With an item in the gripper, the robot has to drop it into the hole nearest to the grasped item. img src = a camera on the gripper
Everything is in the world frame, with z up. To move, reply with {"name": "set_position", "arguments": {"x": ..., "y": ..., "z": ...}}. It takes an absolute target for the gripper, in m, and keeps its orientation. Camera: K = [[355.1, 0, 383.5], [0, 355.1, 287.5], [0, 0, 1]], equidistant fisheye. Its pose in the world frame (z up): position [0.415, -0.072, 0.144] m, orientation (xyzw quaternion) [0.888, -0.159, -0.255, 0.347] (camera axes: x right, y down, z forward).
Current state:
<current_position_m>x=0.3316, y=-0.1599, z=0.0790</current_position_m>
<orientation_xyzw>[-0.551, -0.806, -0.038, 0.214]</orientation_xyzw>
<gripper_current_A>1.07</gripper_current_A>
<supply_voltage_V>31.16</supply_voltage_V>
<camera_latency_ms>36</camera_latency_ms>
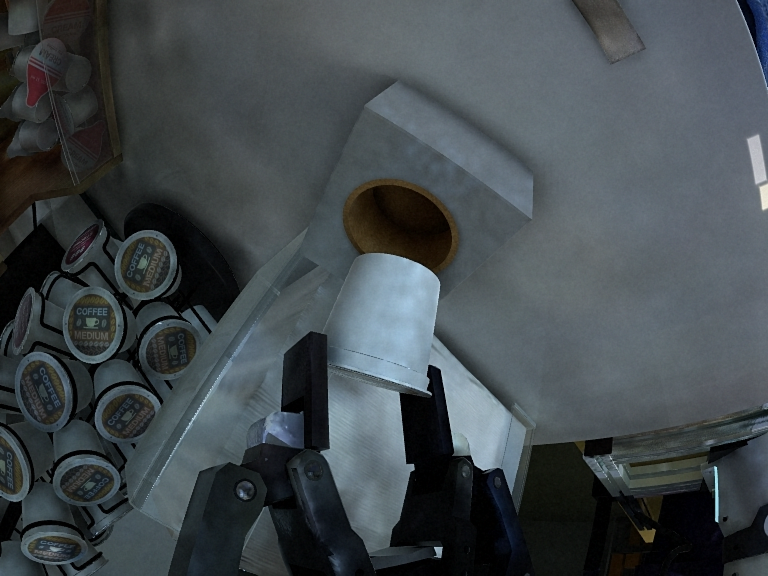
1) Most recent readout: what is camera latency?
36 ms
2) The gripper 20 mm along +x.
{"name": "set_position", "arguments": {"x": 0.3516, "y": -0.1599, "z": 0.0790}}
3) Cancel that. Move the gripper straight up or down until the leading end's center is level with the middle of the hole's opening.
{"name": "set_position", "arguments": {"x": 0.3316, "y": -0.1599, "z": 0.0715}}
